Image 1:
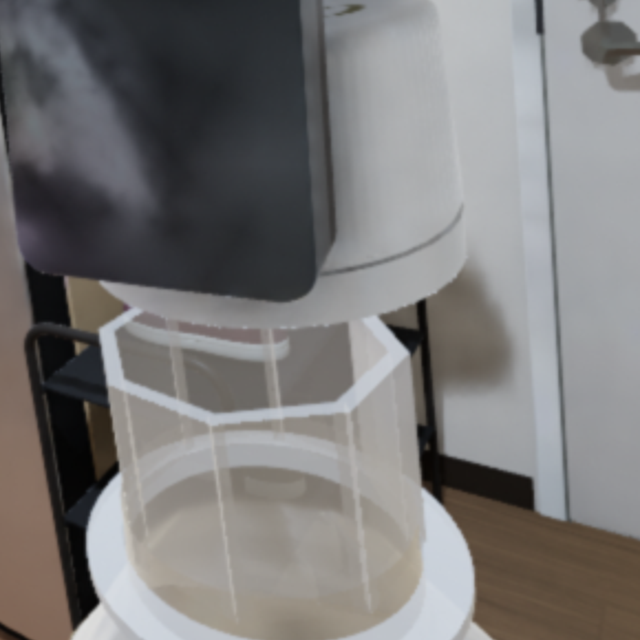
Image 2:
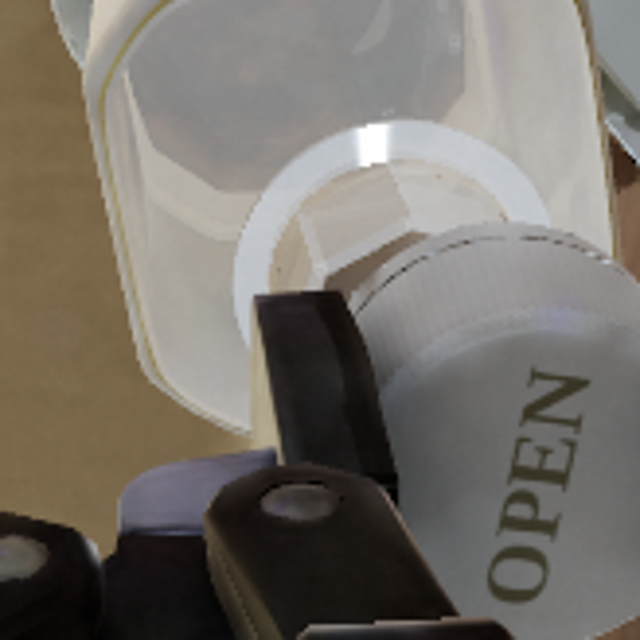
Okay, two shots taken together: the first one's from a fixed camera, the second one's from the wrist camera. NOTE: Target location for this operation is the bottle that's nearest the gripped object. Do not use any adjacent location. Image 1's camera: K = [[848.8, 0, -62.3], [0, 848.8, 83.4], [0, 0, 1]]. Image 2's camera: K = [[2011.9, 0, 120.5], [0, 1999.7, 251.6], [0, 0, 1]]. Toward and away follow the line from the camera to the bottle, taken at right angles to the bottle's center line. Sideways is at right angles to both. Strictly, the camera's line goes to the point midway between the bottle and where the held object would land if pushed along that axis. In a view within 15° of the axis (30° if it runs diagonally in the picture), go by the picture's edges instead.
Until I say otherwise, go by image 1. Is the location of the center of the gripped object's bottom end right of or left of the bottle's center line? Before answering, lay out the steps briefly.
Leading end at (265, 248), bottle at (240, 339)
Gap along the axis ≈ 6.5 mm
Pushed straight on, it lands at (273, 315)
Its miss has a component of 36.0 px right
Scale that way ≈ 11.83 px/mm
Offset = 36.0 / 11.83 = 3.0 mm
=> Right
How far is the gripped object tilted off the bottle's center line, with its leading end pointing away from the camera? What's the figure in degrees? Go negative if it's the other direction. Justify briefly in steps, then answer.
If it were straight, the gripped object would be seen about 67° from end-on
It's seen about 67° from end-on
Its back end leans 67 - 67 = 0°
=> 0
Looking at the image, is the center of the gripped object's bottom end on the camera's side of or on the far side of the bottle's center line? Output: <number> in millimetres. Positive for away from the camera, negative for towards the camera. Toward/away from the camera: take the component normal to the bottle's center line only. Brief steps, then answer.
Image 1: leading end at (265, 248), bottle at (240, 339)
Image 2: leading end at (493, 388), bottle at (424, 347)
Let g be the gap along the axis, d the offset away from image 1's camera, and s the offset to the right in image 1
s ≈ 3.0 mm
In image 1 it looks 7.8 mm out along the axis: 0.88 g + 0.47 d - 0.01 s = 7.8
In image 2 it looks 4.2 mm across the axis (right is positive): 1.0 d - 0.08 s = 4.2
Solving: g = 6.5 mm, d = 4.4 mm
=> 4.4
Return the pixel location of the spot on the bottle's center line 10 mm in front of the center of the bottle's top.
(227, 232)
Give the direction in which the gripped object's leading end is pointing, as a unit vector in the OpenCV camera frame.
[0.19, 0.97, 0.17]
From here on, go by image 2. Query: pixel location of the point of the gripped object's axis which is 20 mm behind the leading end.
(535, 480)
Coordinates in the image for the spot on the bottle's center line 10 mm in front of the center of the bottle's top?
(441, 388)
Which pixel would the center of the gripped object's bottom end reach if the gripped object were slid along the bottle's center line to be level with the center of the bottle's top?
(480, 362)
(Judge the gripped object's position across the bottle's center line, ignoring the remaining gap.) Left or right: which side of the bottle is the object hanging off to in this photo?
right
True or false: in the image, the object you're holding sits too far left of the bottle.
False
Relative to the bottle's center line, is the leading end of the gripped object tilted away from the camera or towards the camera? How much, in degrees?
Away, 1°
